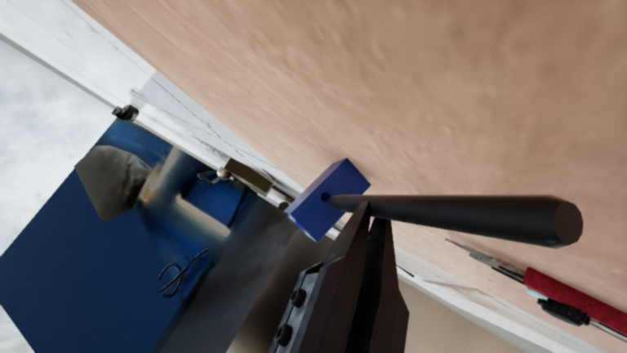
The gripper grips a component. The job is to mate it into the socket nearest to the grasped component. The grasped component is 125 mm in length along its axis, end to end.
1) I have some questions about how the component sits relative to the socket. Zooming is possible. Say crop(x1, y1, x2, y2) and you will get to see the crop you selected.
crop(300, 140, 400, 240)
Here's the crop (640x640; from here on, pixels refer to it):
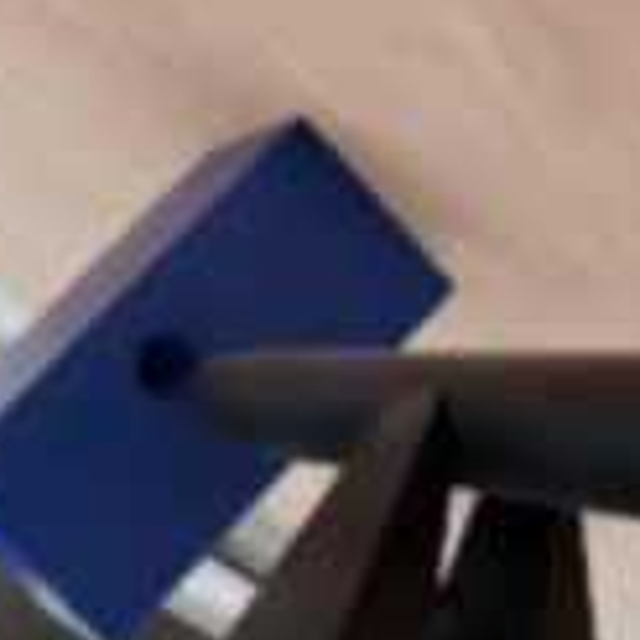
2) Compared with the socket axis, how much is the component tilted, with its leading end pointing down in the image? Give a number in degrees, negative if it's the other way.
0
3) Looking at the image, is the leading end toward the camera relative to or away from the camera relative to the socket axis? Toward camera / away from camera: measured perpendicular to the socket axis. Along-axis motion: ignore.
toward
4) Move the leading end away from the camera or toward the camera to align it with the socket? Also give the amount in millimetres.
away, 1.1 mm
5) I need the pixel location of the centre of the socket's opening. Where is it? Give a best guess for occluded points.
[167, 367]
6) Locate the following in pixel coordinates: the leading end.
[178, 395]
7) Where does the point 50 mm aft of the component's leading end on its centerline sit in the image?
[394, 413]
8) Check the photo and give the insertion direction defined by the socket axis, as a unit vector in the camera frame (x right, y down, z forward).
[-0.25, 0.08, 0.96]
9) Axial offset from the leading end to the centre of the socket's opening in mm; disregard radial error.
7.5 mm
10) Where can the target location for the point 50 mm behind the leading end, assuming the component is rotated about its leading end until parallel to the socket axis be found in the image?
[389, 412]
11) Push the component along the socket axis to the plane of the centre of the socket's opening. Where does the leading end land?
[156, 393]
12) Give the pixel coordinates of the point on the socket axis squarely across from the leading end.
[189, 368]
